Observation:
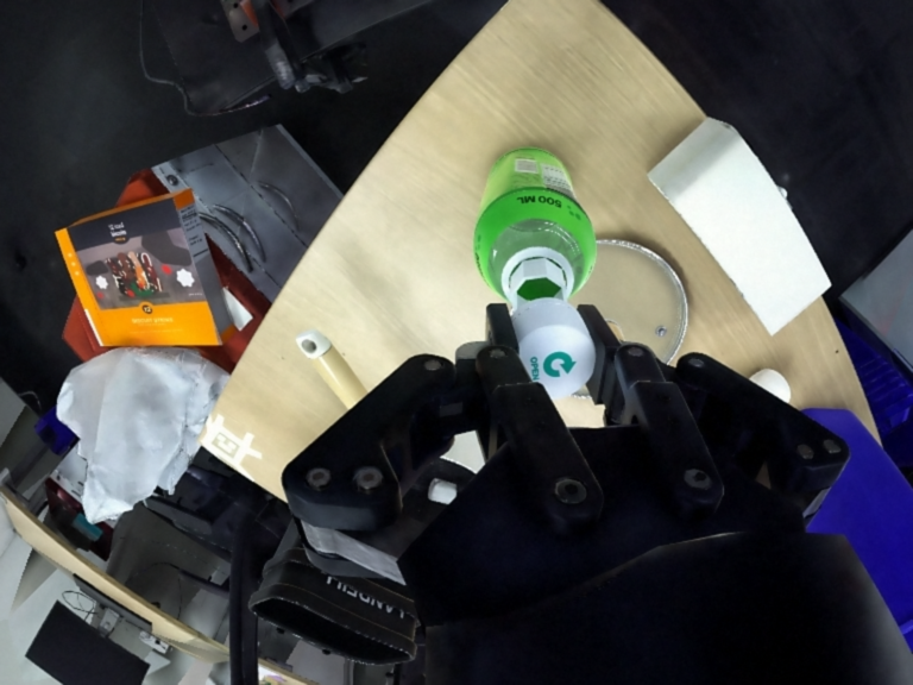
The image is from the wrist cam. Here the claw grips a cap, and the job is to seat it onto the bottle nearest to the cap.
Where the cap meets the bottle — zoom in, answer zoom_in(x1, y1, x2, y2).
zoom_in(450, 250, 590, 390)
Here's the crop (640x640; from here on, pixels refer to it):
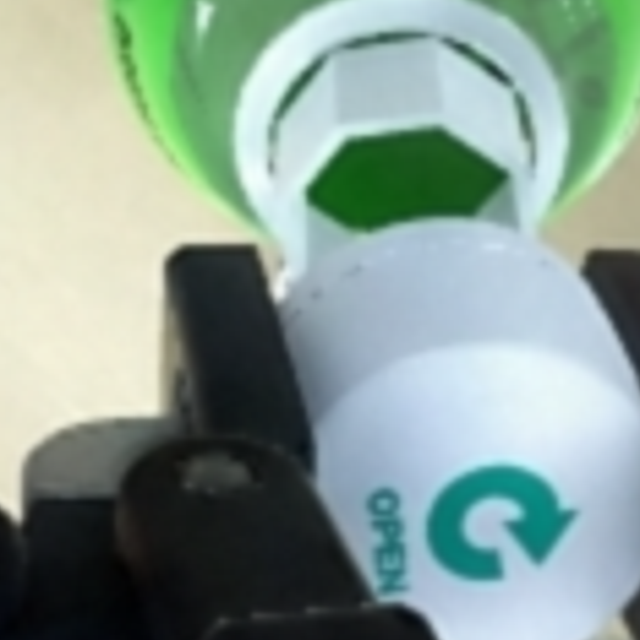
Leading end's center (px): [430, 385]
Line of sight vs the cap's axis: 31°
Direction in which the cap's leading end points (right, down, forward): [0.00, -0.50, 0.86]
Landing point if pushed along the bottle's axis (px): [418, 236]
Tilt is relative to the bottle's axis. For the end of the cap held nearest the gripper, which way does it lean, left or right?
right
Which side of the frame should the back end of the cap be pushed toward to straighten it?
Left
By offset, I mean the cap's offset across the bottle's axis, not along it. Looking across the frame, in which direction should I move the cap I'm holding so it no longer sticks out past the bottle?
To the left.
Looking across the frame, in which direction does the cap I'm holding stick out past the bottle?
To the right.
